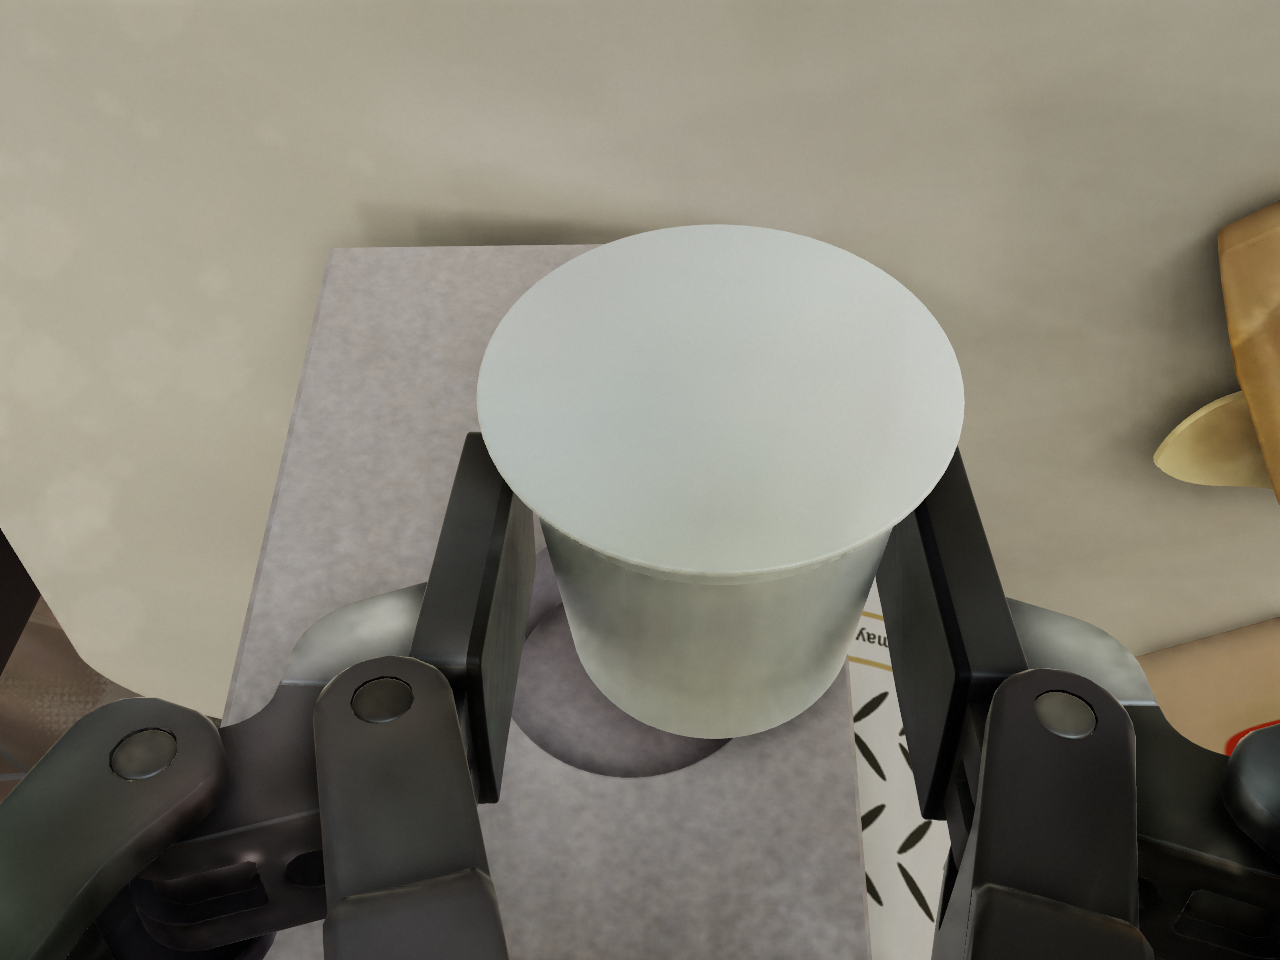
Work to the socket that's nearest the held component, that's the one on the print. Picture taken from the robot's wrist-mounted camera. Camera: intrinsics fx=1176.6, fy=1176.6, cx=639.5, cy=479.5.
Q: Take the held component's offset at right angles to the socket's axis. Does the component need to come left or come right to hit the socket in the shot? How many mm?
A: Left, 11.1 mm

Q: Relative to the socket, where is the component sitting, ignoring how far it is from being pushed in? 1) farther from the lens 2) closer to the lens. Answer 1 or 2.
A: 2

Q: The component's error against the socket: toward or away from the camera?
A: Toward

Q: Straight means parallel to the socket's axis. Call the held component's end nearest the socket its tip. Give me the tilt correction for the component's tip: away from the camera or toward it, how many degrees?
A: Away from the camera, 7°
